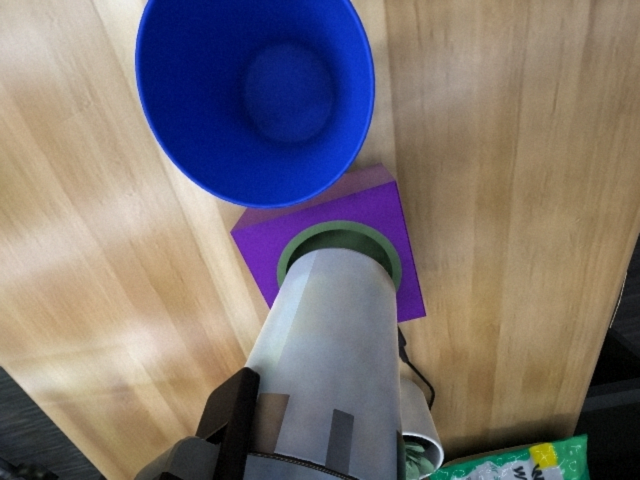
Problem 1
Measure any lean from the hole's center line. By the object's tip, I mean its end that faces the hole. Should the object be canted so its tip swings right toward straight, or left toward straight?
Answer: Left

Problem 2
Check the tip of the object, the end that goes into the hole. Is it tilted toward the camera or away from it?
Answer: Toward the camera

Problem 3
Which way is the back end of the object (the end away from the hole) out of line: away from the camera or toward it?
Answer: Away from the camera
